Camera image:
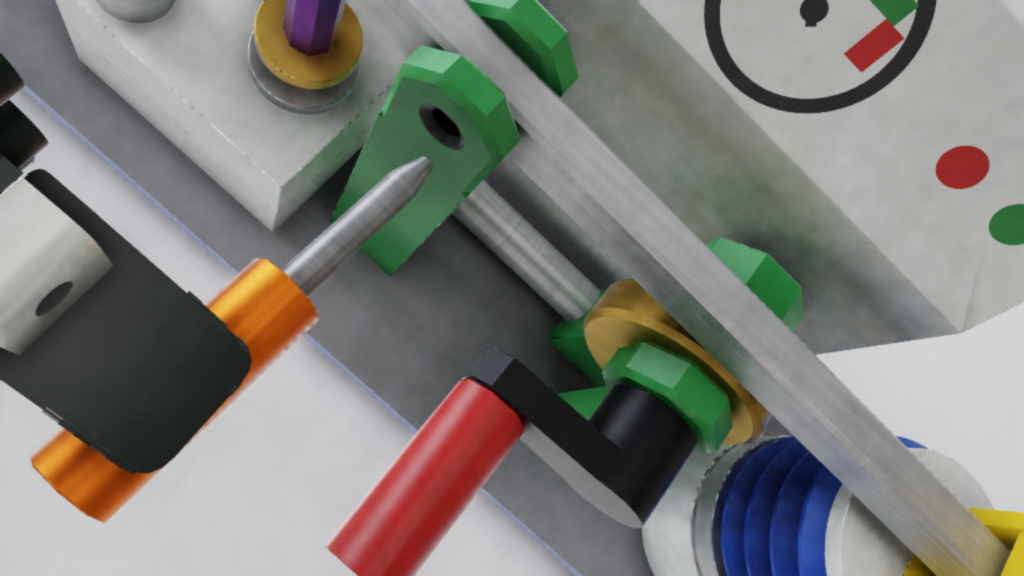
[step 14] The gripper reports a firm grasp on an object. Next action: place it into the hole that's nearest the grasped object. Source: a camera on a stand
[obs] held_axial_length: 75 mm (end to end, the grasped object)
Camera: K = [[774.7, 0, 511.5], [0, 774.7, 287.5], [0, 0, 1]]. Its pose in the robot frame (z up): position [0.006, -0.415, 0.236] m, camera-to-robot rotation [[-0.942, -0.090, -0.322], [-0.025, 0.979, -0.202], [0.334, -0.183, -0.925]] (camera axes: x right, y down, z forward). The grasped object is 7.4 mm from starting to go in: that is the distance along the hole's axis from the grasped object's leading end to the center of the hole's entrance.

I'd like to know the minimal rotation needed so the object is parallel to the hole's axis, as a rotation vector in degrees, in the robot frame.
[-1, 1, 3]
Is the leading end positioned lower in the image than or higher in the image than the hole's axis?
Lower
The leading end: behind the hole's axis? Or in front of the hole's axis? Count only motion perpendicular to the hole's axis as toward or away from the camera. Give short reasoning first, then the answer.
Leading end at [426, 162], hole at [441, 127]
Gap along the axis ≈ 7.4 mm
Pushed straight in, it lands at [453, 136]
Its miss has a component of 2.5 px toward the viewer
Scale that way ≈ 2.44 px/mm
Offset = 2.5 / 2.44 = 1.0 mm
Answer: In front
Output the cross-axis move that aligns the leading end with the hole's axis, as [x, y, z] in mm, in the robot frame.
[2.1, -1.7, -0.8]
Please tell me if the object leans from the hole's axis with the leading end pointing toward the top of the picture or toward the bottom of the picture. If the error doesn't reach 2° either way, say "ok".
Down
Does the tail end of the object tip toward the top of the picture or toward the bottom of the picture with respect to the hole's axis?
Up
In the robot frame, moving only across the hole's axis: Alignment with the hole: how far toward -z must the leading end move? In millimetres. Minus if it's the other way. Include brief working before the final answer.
Move toward the bottom of the picture ≈ -2.6 mm, along [-0.78, 0.62, -0.08]
Move away from the viewer ≈ 1.0 mm, along [0.06, -0.05, -1.00]
z: -2.6 × -0.08 + 1.0 × -1.0 = -0.8 mm
Answer: 0.8
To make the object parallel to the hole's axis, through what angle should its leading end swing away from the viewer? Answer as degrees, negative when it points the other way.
-1
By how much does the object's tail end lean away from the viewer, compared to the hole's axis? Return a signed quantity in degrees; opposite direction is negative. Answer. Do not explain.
-1
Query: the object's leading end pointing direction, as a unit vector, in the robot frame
[-0.66, -0.75, -0.03]
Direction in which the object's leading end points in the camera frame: [0.63, -0.67, 0.39]
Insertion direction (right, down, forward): [0.61, -0.71, 0.36]
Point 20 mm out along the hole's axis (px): [367, 201]
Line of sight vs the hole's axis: 64°
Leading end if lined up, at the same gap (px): [414, 153]
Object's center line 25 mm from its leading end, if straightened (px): [329, 260]
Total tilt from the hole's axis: 3°
